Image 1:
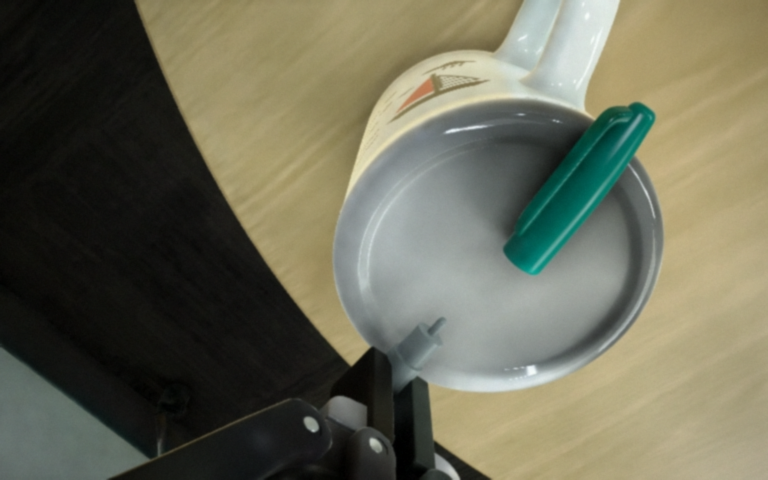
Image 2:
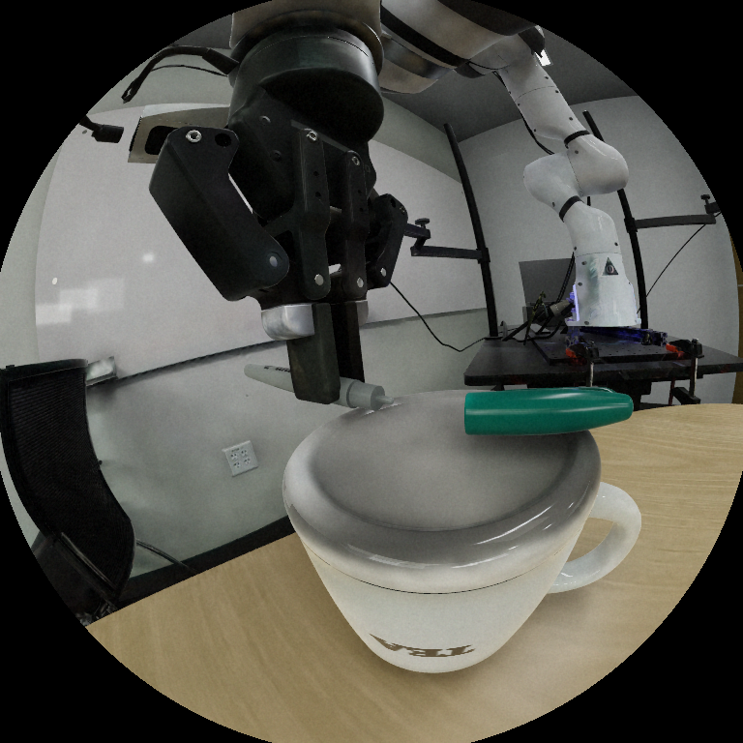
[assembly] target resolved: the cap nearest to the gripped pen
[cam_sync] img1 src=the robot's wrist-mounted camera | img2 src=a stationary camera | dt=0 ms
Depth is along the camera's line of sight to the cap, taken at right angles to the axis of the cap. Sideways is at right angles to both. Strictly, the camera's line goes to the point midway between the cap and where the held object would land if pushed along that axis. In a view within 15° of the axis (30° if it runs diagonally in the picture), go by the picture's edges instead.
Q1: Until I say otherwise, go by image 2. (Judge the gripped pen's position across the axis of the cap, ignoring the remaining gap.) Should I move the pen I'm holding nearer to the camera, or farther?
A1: I should move it nearer.

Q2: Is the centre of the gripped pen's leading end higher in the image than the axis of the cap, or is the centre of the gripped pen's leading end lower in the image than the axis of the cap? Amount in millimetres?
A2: 4.0 mm higher

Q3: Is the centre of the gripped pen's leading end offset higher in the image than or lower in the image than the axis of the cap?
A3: Higher

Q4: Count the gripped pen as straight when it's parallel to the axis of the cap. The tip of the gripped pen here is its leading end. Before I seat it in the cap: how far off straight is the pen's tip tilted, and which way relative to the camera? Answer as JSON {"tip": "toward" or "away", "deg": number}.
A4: {"tip": "toward", "deg": 5}

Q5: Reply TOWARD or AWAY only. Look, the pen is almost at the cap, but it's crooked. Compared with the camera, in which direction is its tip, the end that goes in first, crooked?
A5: TOWARD

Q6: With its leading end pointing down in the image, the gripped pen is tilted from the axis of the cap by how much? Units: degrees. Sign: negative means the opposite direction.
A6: 10

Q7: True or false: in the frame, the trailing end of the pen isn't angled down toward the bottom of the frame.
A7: True
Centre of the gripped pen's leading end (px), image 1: (445, 318)
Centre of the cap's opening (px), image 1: (520, 260)
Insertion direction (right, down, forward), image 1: [0.51, -0.75, -0.42]
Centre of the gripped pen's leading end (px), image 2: (393, 401)
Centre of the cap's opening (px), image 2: (467, 413)
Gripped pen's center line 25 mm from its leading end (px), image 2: (340, 390)
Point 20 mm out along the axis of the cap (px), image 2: (404, 413)
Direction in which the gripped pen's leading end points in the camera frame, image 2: [0.81, 0.11, -0.57]
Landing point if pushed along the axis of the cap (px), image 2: (470, 400)
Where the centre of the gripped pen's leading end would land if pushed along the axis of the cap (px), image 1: (499, 250)
